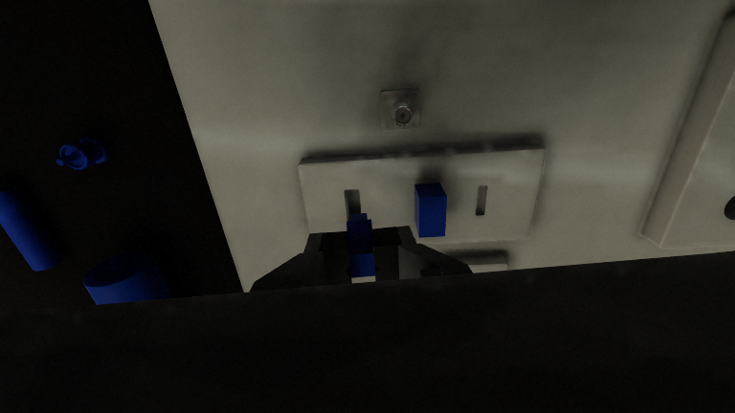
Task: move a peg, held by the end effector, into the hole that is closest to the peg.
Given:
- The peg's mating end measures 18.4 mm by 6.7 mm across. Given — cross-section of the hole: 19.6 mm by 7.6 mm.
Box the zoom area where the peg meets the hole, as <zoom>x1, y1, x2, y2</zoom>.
<zoom>280, 170, 430, 320</zoom>
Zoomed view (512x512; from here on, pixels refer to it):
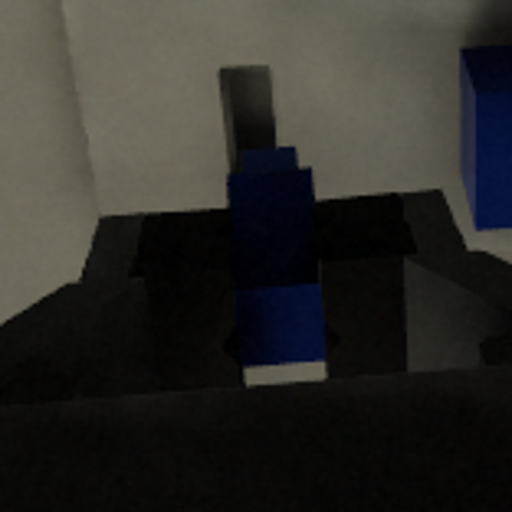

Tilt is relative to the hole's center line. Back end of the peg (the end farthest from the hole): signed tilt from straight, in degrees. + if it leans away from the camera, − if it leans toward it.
-4°

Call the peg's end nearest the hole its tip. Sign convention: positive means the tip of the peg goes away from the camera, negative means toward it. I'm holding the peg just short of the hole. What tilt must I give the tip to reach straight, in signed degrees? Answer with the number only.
-4

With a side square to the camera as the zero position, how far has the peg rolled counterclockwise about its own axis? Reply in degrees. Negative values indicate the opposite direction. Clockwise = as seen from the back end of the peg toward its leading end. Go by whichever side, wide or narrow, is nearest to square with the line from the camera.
2

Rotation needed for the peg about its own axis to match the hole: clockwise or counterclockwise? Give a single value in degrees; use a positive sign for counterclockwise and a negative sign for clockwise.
0

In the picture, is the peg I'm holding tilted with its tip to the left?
Yes

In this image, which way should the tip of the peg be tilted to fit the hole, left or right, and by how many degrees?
Right, 3 degrees
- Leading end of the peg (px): (275, 213)
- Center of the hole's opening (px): (250, 126)
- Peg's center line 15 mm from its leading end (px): (278, 275)
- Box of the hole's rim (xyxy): [217, 64, 281, 184]
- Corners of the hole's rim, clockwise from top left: (217, 68), (269, 64), (281, 181), (231, 184)
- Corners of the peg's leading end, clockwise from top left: (241, 150), (296, 145), (306, 273), (255, 277)
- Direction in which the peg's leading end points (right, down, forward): [-0.04, -0.39, 0.92]
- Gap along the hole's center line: 25 mm
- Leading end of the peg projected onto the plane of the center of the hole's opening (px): (280, 124)
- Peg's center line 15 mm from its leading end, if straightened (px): (270, 282)
